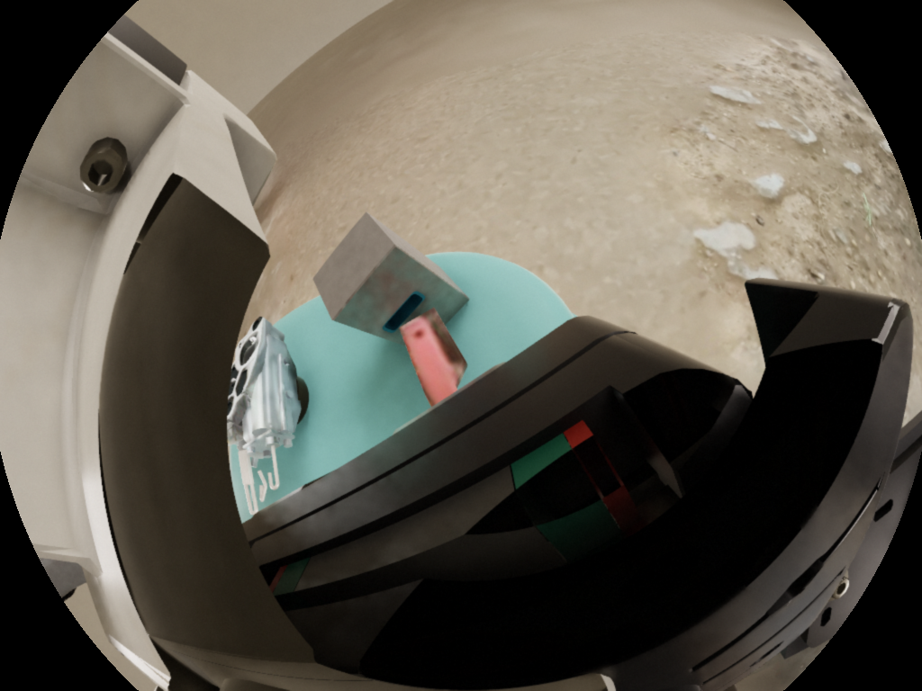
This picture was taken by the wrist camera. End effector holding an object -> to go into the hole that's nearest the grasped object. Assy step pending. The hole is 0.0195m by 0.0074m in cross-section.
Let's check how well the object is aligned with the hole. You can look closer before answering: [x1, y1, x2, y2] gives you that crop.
[370, 270, 510, 410]
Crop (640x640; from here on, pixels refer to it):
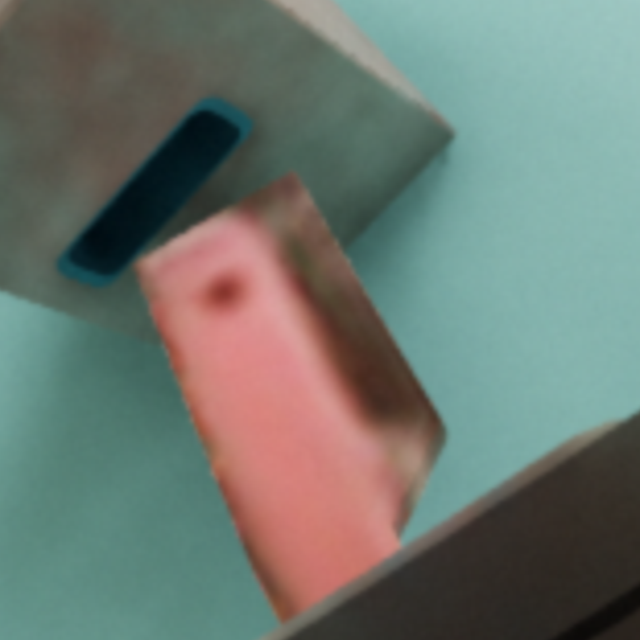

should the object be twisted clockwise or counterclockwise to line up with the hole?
counterclockwise

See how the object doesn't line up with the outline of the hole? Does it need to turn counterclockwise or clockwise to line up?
counterclockwise

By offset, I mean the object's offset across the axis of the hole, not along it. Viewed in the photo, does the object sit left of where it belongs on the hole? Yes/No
No

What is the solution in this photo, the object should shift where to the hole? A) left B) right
A

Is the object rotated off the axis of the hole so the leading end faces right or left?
Right

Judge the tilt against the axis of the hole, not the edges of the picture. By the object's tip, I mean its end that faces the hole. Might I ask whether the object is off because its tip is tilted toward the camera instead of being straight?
No

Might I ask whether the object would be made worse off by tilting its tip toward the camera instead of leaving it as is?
No

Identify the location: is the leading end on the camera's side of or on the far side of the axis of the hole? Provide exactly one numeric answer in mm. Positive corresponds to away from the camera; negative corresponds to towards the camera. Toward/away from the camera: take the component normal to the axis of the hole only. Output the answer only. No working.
5

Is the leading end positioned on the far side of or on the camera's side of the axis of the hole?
Far side

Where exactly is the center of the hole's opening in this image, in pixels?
(154, 195)

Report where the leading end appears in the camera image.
(216, 223)

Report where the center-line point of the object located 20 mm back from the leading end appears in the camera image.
(300, 383)

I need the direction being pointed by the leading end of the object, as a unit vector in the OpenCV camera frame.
[-0.43, -0.74, 0.52]

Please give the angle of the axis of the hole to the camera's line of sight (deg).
51

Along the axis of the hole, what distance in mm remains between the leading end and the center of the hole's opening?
3 mm

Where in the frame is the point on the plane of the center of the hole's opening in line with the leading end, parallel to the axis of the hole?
(202, 204)
